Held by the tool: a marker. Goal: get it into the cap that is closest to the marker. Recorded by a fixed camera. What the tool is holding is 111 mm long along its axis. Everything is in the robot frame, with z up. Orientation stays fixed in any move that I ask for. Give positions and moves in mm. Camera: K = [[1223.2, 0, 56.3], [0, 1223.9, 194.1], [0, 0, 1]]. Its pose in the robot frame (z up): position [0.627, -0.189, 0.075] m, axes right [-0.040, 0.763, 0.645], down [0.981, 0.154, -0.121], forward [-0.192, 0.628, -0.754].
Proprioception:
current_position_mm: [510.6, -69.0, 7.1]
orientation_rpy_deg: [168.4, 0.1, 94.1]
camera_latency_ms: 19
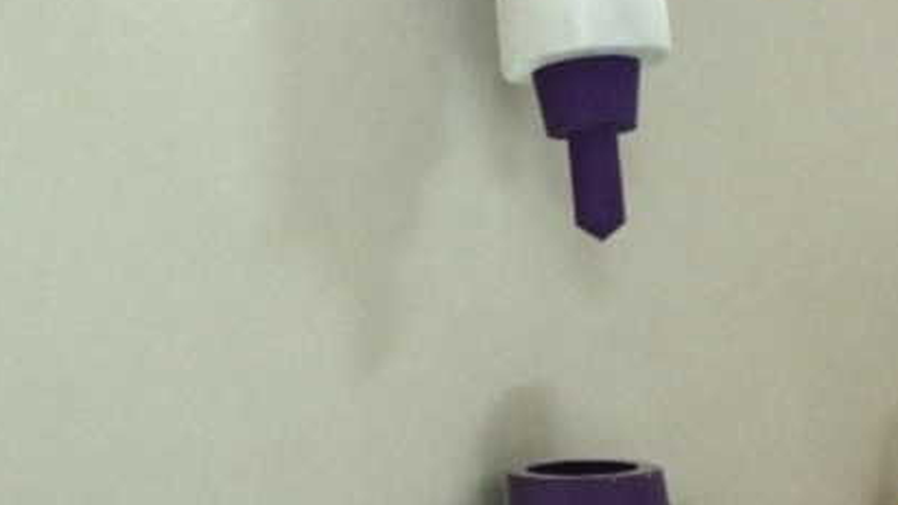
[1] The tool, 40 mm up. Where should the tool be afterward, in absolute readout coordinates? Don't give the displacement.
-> [510.6, -69.0, 47.1]

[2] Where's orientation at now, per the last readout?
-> [168.4, 0.1, 94.1]
